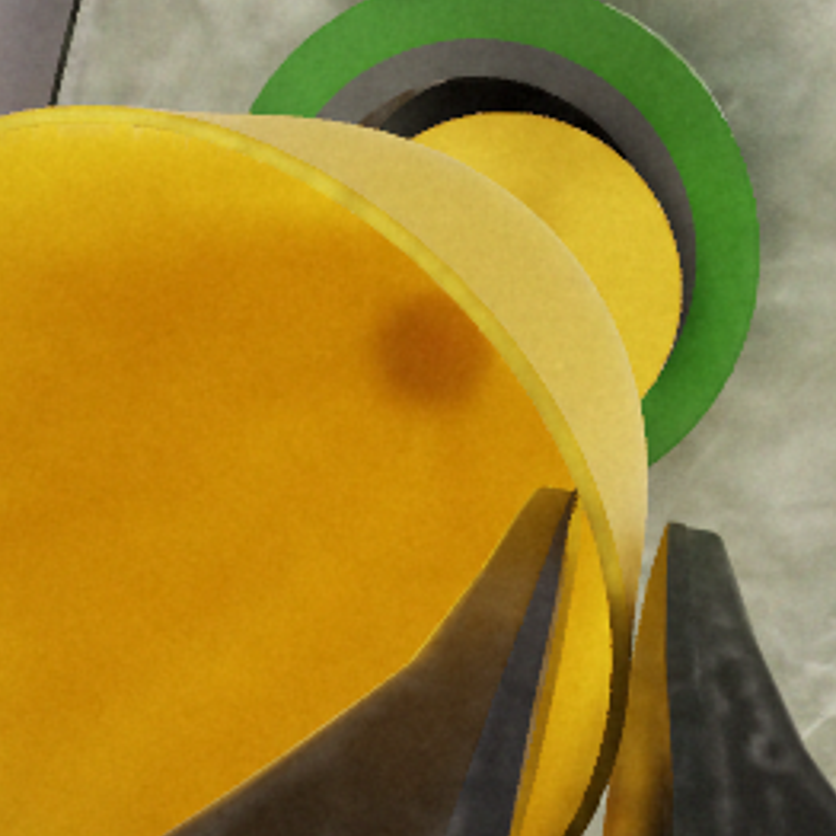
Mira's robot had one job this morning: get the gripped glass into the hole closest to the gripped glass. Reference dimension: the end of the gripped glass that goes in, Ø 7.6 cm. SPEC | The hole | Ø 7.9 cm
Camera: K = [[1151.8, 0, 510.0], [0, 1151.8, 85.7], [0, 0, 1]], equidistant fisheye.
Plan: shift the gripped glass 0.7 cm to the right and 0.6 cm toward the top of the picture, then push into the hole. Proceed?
No. That move goes the wrong way. Swing the gripped glass's back end 2° to the right and 3° toward the bottom of the picture, pivoting on its leading end. Move the gripped glass 0.7 cm to the left and 0.6 cm toward the top of the picture. Then push it straight in.
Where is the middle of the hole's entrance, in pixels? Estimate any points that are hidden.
(477, 256)
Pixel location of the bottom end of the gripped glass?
(505, 287)
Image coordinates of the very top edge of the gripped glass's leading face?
(507, 112)
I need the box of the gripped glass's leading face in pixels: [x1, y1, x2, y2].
[340, 113, 680, 454]
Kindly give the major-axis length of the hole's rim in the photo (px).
357 px
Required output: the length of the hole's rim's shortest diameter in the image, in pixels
343 px
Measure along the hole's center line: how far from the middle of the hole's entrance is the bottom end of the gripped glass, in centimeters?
Hard to tell at this size: probably 0 to 1.7 cm. A closer look would settle it.
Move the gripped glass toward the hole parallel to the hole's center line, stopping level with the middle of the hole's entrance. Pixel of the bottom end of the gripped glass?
(507, 284)
